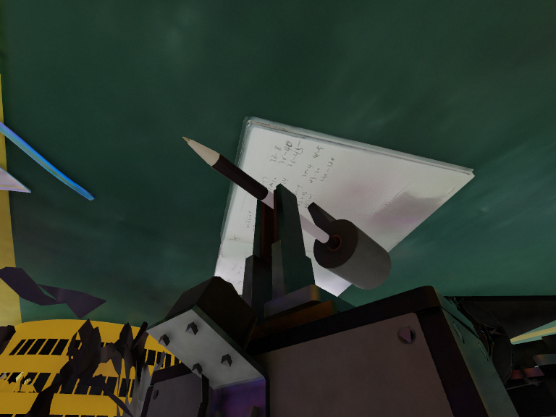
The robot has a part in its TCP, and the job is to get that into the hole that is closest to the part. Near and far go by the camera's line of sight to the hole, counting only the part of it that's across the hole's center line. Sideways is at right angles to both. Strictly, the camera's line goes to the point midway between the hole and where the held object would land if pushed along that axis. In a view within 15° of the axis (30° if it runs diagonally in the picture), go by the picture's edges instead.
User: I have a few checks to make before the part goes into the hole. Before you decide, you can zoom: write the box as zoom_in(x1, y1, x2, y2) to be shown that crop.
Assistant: zoom_in(290, 190, 390, 290)
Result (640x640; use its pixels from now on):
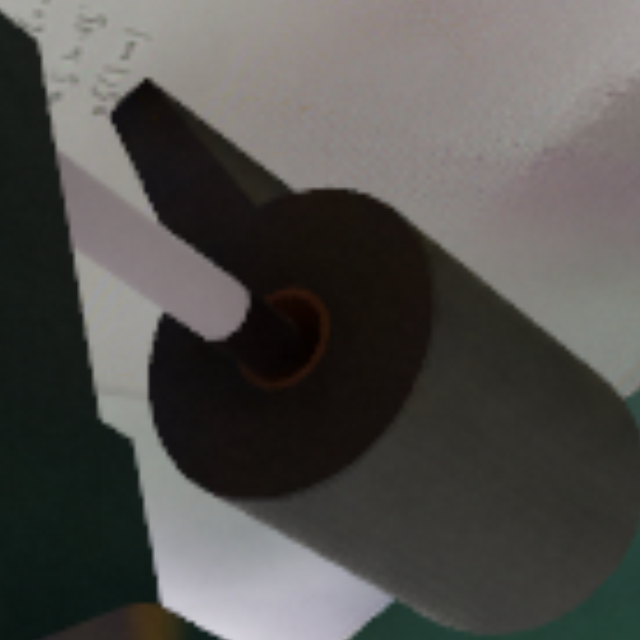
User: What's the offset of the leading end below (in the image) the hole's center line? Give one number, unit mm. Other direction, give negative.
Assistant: 2
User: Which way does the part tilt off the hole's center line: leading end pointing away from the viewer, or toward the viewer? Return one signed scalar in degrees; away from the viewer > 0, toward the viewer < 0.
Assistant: 1
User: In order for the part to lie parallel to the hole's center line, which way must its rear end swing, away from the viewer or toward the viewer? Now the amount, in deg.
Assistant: 1° away
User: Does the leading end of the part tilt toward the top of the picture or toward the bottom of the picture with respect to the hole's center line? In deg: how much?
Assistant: 1° down
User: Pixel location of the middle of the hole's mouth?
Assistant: (281, 338)
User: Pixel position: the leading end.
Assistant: (275, 348)
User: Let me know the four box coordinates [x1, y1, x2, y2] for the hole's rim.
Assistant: [243, 296, 321, 380]
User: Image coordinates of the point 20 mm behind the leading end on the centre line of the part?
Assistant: (182, 282)
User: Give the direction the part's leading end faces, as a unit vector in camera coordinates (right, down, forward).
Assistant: [0.67, 0.47, 0.58]
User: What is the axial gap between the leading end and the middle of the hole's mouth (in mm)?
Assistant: 0
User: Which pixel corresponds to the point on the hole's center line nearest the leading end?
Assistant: (281, 337)
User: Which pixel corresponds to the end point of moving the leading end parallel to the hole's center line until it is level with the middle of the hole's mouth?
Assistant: (275, 348)
